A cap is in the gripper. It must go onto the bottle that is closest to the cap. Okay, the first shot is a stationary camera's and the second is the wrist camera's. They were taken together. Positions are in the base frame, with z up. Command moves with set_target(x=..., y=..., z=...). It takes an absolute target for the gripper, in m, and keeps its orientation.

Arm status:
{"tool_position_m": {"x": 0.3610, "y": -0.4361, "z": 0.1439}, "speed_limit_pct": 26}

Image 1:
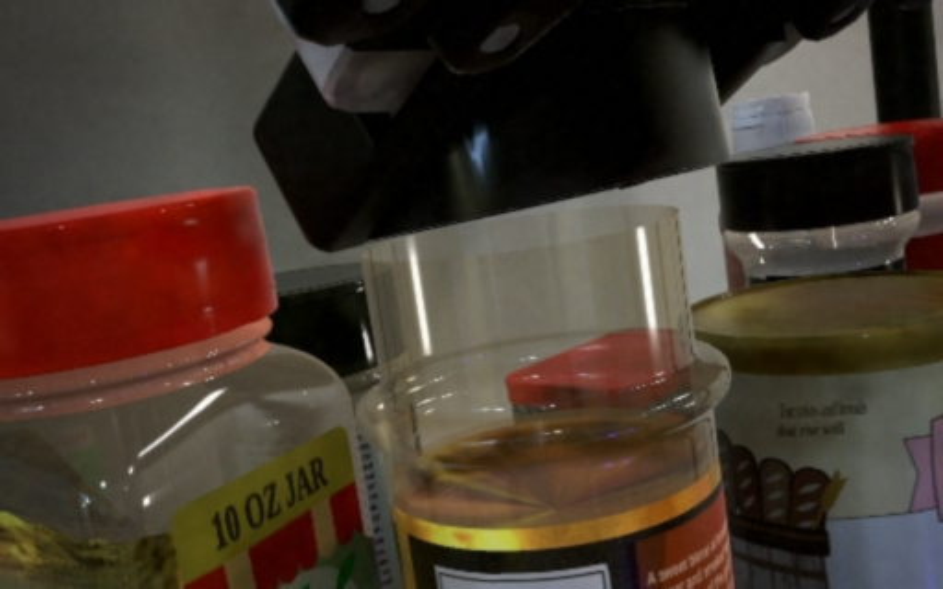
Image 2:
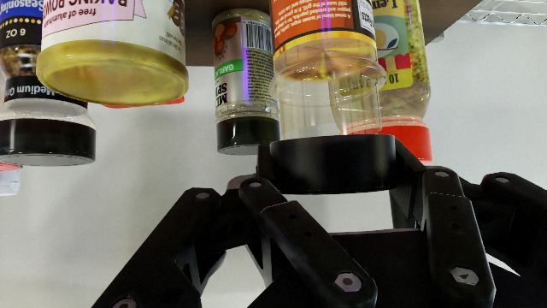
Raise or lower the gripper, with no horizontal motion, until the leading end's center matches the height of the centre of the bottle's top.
set_target(x=0.3610, y=-0.4361, z=0.1199)
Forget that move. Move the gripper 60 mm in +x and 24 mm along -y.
set_target(x=0.4210, y=-0.4601, z=0.1439)
